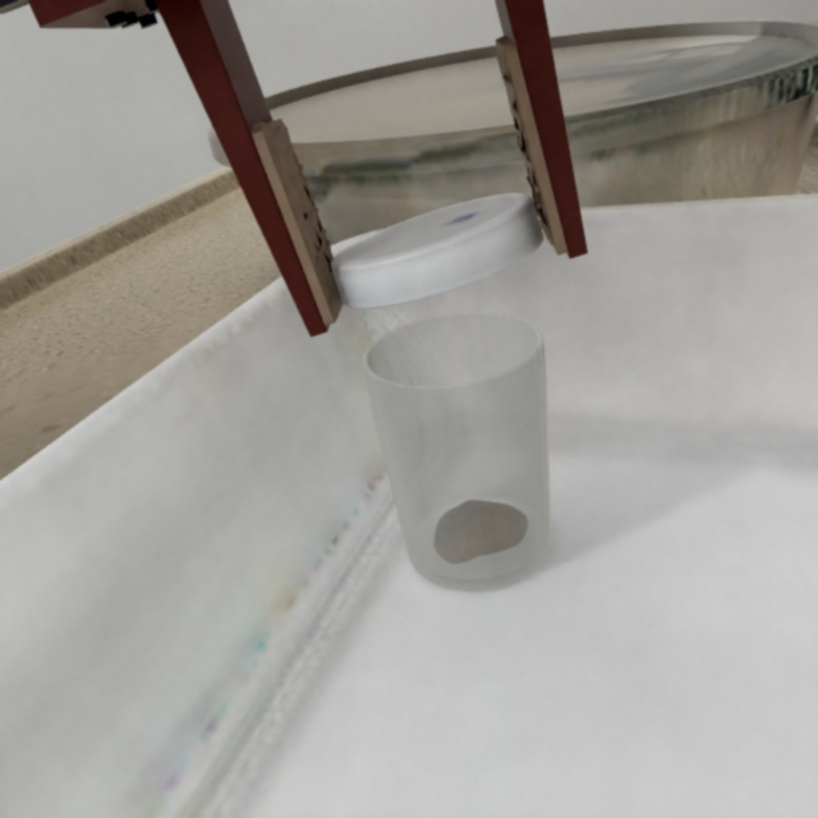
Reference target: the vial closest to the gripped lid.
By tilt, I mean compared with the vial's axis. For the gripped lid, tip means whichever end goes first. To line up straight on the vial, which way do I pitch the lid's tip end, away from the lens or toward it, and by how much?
Away from the lens, 6°
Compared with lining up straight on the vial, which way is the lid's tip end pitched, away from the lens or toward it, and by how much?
Toward the lens, 6°
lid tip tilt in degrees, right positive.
10
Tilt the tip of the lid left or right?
Left
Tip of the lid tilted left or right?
Right
